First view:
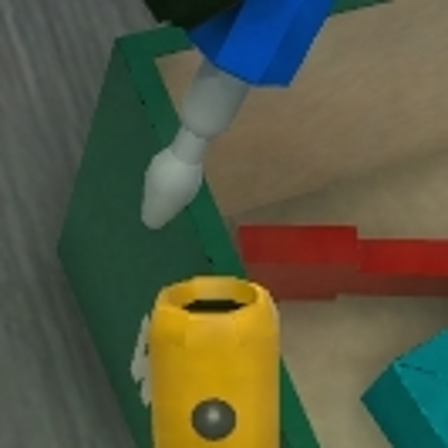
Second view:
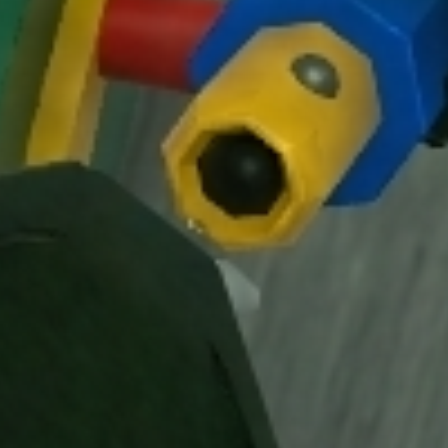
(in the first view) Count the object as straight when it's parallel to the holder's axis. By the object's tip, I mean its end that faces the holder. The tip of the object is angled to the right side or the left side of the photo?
It is angled to the left side.
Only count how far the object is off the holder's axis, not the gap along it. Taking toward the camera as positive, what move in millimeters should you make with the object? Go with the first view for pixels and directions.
4 mm
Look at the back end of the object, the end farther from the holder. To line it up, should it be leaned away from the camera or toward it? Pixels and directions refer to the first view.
Away
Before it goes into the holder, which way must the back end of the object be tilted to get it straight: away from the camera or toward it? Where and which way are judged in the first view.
The back end must be tilted 14° away from the camera.
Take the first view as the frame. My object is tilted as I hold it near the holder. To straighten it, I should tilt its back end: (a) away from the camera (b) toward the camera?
a
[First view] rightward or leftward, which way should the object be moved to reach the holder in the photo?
rightward
